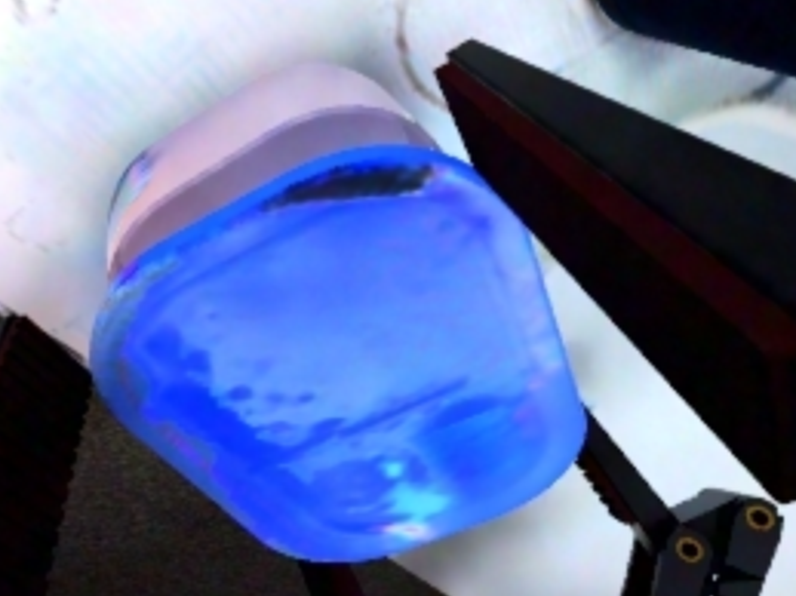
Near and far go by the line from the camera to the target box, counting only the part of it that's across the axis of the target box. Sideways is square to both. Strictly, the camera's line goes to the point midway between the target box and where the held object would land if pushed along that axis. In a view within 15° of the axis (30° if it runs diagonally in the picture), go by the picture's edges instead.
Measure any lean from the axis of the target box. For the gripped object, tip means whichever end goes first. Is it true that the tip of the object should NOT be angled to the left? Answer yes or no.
no
